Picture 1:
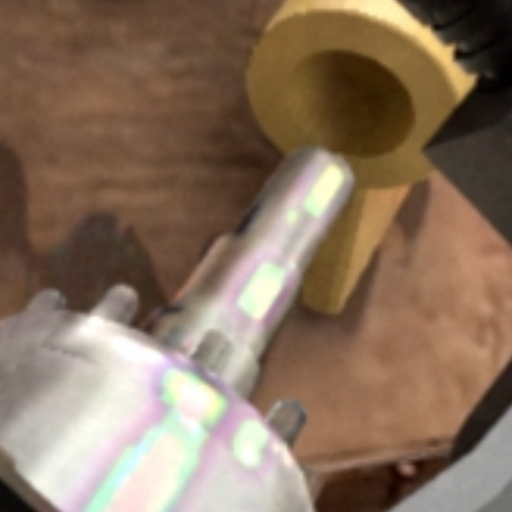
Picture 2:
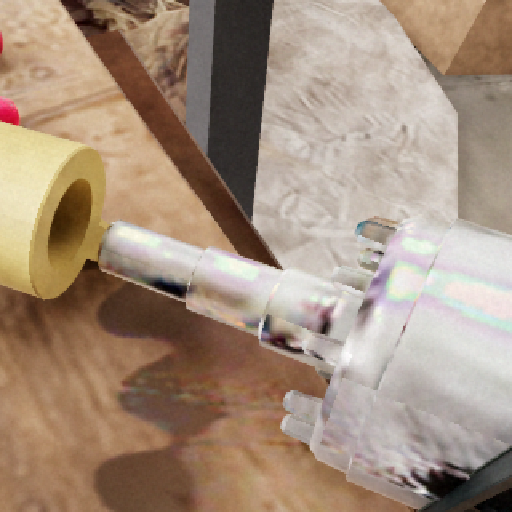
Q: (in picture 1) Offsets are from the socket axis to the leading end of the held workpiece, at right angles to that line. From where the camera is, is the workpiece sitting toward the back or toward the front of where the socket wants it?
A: back
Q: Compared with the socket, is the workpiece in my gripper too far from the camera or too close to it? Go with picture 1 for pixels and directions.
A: It's too far from the camera.
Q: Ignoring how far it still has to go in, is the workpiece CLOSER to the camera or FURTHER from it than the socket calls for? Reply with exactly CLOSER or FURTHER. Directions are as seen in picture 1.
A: FURTHER
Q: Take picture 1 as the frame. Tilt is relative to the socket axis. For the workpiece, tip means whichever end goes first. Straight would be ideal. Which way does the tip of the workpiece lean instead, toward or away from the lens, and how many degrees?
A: Toward the lens, 3°
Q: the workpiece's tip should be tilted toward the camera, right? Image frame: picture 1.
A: no
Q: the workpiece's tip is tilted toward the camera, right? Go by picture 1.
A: yes
